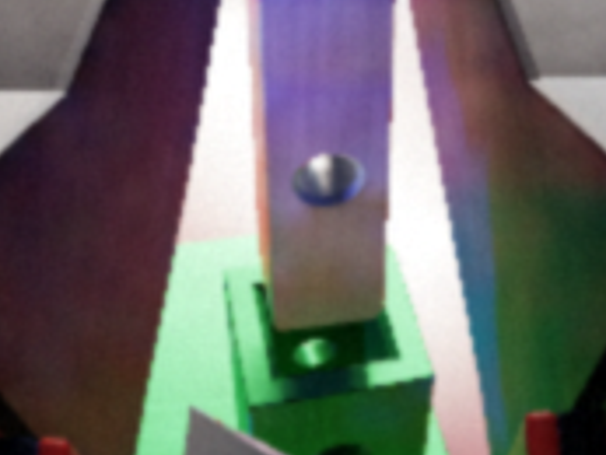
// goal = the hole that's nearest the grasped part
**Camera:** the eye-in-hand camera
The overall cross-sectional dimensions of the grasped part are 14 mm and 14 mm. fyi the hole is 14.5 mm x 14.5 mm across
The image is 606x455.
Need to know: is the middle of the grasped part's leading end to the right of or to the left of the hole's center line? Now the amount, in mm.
Left, 1 mm

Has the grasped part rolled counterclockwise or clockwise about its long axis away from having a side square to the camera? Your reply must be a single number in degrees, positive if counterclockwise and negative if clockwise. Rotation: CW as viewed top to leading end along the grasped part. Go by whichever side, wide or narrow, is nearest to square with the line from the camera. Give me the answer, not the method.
8.8

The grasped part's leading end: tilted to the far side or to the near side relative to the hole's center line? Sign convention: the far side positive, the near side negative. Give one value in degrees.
-4.2

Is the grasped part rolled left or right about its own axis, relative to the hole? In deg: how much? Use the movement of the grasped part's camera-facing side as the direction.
Left, 1.5°
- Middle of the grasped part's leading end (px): [319, 292]
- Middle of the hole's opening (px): [324, 321]
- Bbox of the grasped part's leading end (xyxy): [262, 250, 379, 335]
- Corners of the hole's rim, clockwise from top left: [256, 286], [370, 268], [396, 357], [275, 376]
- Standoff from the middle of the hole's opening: 7 mm
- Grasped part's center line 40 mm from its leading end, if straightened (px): [317, 70]
